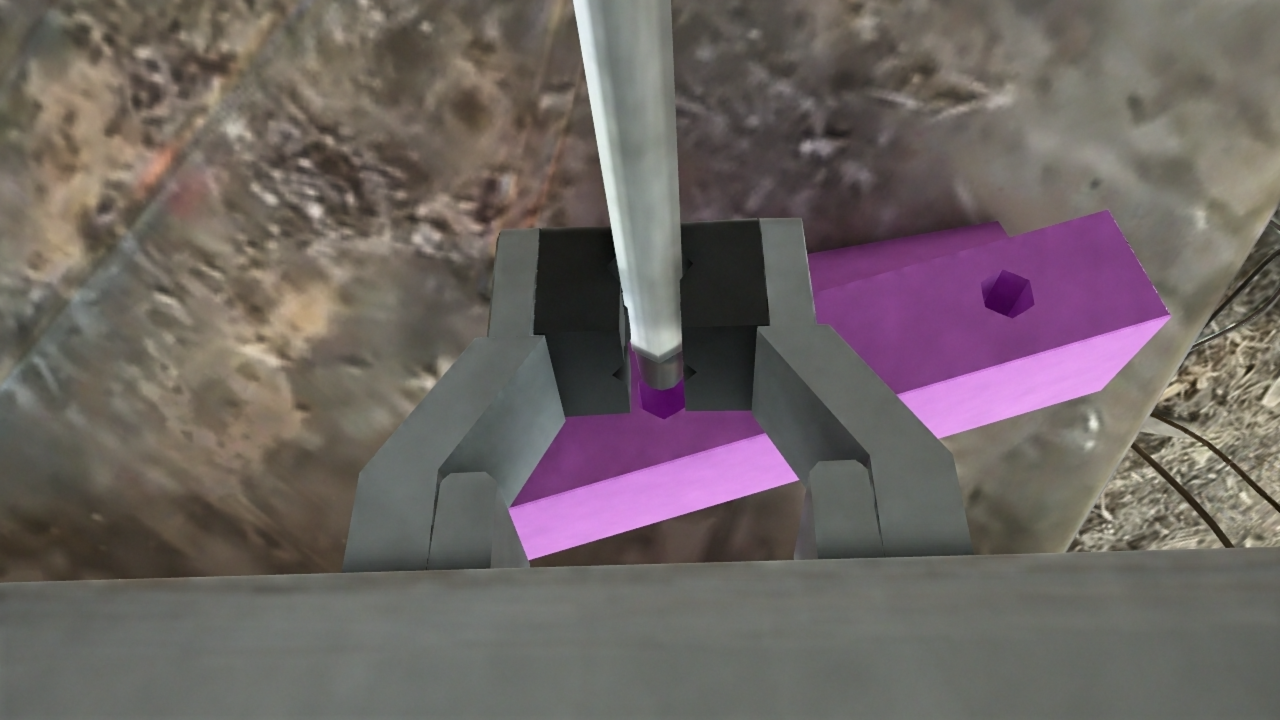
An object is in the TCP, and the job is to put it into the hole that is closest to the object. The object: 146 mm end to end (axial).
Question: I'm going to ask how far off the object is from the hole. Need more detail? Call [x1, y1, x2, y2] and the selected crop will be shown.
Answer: [530, 270, 820, 560]
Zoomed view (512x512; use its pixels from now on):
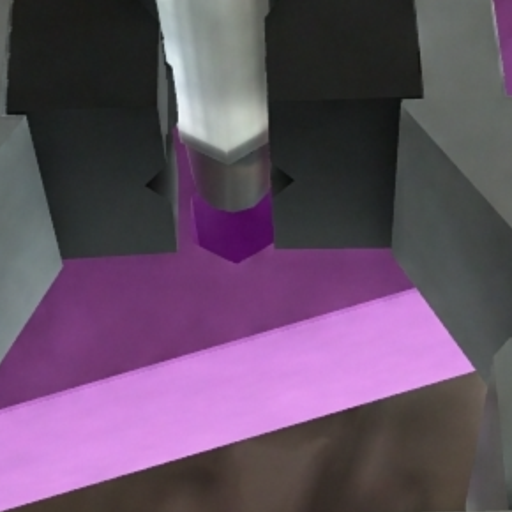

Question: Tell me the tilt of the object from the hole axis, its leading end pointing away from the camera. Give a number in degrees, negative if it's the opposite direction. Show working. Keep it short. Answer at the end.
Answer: Leading end at (233, 179)
30 mm back along its center line: (216, 12)
If it were straight, that would be at (215, 3)
The difference has a component of 9.5 px towards the camera
At about 12.7 px/mm, that's 9.5 / 12.7 = 0.7 mm
Its back end leans asin(0.7 / 30) = 1° that way, so its leading end points away from the camera
Answer: +1

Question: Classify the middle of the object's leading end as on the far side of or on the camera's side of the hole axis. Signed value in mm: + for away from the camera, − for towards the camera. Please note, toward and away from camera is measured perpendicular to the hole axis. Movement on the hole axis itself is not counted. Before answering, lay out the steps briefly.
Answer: Leading end at (233, 179), hole at (235, 217)
Gap along the axis ≈ 26.6 mm
Pushed straight in, it lands at (244, 287)
Its miss has a component of 71.4 px towards the camera
Scale that way ≈ 9.35 px/mm
Offset = 71.4 / 9.35 = 7.6 mm
Answer: -7.6

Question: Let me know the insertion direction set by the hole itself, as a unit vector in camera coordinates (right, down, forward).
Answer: [0.06, 0.41, 0.91]
